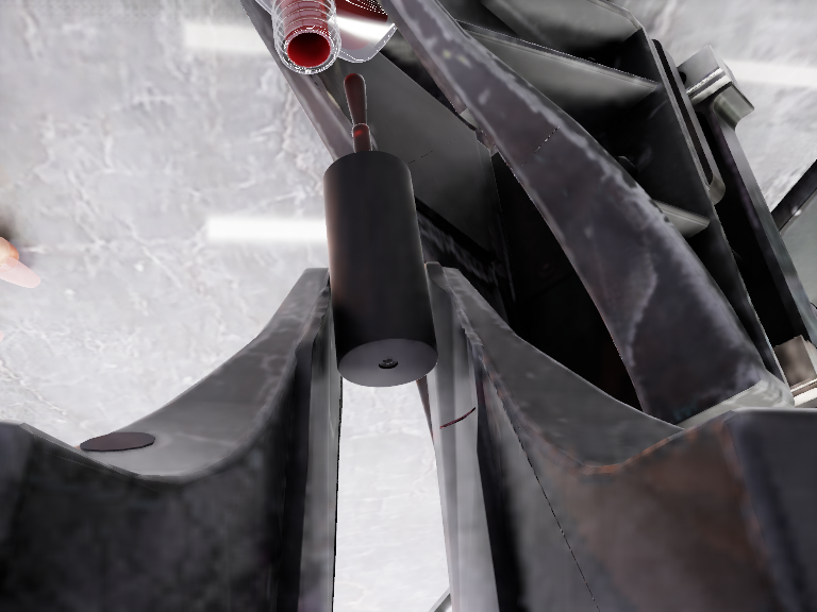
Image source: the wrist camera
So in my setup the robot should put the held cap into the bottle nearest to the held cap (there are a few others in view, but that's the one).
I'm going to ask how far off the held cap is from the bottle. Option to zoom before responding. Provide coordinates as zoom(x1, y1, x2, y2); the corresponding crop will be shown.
zoom(270, 0, 470, 200)
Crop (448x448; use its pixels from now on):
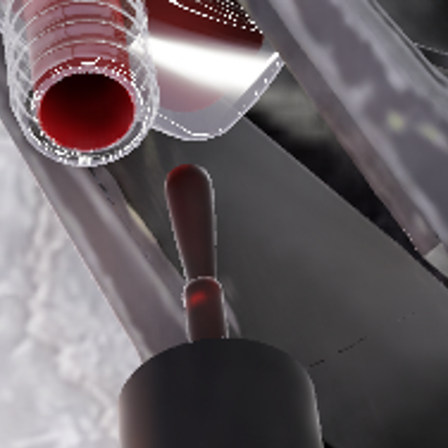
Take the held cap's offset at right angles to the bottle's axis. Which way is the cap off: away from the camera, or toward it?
away
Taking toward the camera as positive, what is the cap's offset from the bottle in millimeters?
-7.2 mm
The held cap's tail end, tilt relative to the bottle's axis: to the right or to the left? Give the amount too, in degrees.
left, 0.8°
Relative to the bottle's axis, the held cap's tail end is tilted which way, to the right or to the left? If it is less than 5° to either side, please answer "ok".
ok
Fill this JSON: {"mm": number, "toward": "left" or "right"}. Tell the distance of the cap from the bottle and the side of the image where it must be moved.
{"mm": 7.5, "toward": "left"}
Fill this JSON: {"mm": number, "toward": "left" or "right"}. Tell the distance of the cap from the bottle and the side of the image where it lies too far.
{"mm": 7.5, "toward": "right"}
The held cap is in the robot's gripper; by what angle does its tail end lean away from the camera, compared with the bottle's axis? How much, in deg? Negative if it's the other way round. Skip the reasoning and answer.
1.2
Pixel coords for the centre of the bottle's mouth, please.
(86, 112)
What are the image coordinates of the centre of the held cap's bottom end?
(187, 176)
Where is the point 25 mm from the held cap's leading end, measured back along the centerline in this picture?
(213, 405)
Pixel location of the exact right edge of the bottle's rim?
(132, 108)
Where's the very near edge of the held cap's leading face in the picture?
(185, 158)
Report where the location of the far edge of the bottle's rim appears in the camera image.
(91, 149)
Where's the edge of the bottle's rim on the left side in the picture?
(40, 117)
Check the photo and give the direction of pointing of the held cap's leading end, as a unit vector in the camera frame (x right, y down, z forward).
[-0.11, -0.84, 0.54]
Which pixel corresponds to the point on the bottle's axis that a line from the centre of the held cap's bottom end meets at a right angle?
(86, 115)
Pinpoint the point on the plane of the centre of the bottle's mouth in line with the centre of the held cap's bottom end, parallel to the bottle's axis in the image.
(186, 173)
